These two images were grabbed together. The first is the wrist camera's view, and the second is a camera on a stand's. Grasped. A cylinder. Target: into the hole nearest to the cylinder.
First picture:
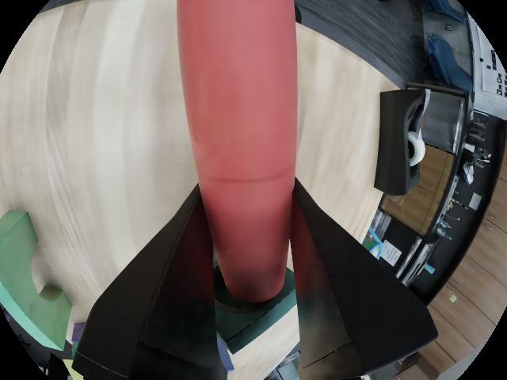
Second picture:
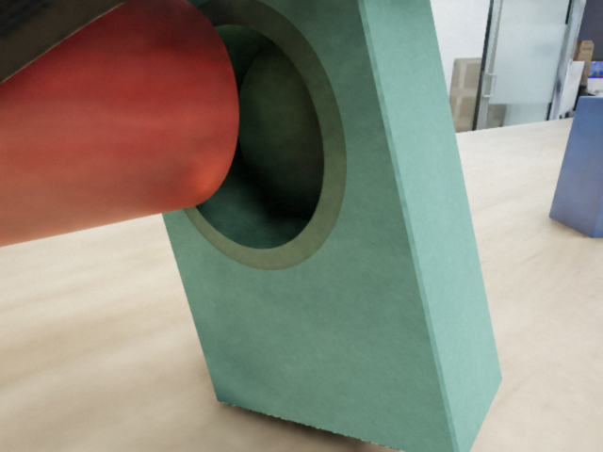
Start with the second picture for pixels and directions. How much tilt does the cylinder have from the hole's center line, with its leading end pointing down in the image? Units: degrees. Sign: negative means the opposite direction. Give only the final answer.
5
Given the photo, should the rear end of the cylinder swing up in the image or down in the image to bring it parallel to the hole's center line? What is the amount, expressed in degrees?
down, 5°
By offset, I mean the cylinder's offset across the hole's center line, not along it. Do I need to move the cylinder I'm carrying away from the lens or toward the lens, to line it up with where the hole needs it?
I need to move it toward the lens.
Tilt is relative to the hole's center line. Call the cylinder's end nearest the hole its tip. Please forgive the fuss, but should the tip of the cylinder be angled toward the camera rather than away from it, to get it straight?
Yes
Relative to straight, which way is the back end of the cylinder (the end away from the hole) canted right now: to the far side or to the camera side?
Camera side
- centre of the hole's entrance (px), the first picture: (238, 281)
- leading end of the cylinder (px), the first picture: (254, 276)
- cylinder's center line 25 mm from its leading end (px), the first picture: (252, 252)
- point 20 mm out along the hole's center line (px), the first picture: (235, 261)
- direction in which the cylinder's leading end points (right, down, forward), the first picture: [0.05, 0.85, 0.52]
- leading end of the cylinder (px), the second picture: (169, 107)
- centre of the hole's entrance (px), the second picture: (235, 144)
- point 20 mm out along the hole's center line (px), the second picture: (148, 158)
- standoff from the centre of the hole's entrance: 8.6 mm
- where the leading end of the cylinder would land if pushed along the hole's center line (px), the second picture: (204, 105)
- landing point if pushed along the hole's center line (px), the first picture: (254, 284)
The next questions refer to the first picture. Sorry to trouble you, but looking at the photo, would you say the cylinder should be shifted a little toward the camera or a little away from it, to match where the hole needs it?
away
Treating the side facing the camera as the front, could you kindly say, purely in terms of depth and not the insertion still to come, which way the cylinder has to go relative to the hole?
Toward the back
